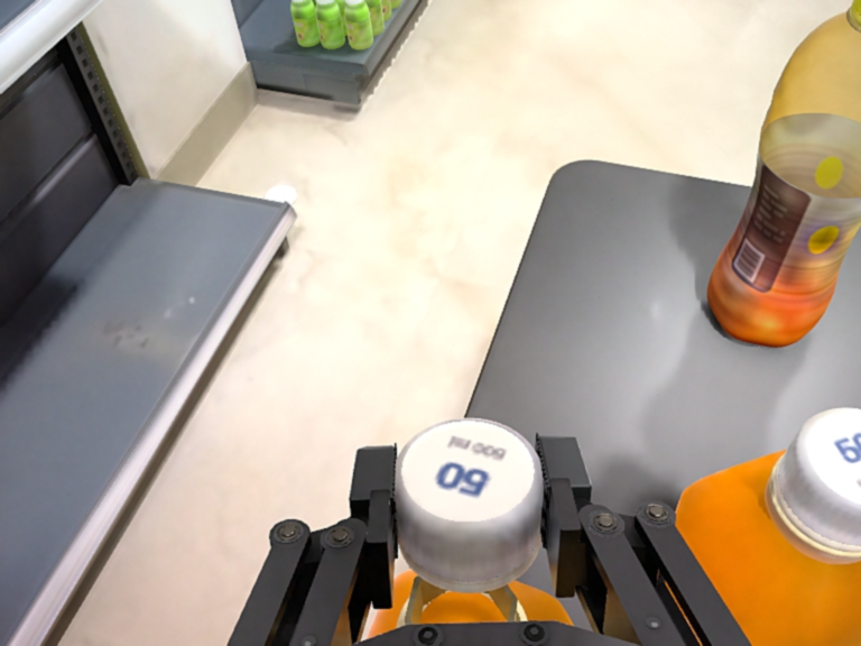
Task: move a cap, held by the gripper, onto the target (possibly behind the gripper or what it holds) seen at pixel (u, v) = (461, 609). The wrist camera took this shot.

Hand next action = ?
Swing the cap's top 13° toward the camera, pivoting on its bottom. Move the cap 2 mm left and 12 mm toward the camera. Then guide it straight on.
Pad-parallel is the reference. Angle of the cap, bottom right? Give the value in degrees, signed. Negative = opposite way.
0
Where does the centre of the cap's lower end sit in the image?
(469, 530)
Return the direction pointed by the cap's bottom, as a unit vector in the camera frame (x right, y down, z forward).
[0.04, 0.79, 0.61]
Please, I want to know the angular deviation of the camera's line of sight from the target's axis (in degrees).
19
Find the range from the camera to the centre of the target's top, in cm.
19.3 cm
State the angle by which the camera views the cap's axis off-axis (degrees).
37
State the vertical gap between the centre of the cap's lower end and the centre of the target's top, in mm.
16
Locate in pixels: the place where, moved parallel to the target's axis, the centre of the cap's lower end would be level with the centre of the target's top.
(469, 558)
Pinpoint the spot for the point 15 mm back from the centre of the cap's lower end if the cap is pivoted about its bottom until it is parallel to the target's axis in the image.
(468, 499)
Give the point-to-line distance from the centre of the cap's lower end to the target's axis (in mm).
12
